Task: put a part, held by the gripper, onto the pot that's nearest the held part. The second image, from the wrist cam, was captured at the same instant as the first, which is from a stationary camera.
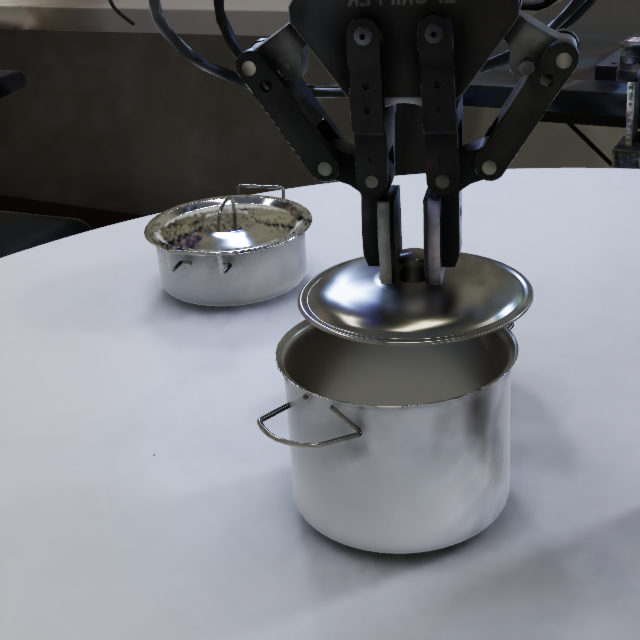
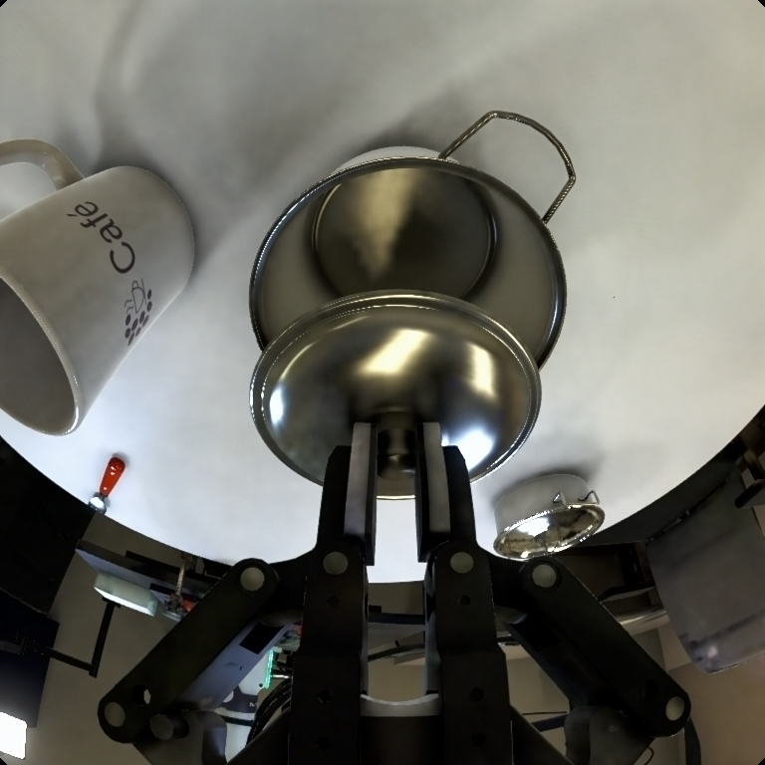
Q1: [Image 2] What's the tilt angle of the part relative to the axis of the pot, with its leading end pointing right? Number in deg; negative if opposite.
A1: -1
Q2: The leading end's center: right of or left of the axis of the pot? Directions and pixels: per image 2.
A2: left
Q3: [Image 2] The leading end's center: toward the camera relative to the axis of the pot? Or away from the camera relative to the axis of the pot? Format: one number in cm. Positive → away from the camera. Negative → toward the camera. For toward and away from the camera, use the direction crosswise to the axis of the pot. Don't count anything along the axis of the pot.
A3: 3.23
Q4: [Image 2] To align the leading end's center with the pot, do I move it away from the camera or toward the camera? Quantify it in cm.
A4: 3.23 cm toward
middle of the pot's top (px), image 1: (395, 347)
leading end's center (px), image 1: (414, 294)
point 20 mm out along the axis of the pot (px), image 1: (394, 301)
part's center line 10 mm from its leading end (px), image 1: (413, 272)
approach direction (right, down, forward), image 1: [0.06, 0.91, 0.42]
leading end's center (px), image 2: (396, 423)
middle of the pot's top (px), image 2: (410, 324)
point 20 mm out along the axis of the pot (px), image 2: (413, 368)
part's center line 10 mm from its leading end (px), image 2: (396, 447)
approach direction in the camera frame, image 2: [0.02, -0.66, 0.75]
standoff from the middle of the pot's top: 0.84 cm
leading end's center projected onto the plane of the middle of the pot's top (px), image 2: (395, 405)
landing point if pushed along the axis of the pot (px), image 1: (414, 313)
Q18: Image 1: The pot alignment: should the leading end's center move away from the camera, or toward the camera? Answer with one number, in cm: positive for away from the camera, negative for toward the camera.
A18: -3.17
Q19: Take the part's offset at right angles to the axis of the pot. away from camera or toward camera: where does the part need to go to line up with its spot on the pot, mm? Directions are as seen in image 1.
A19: toward camera, 31.7 mm
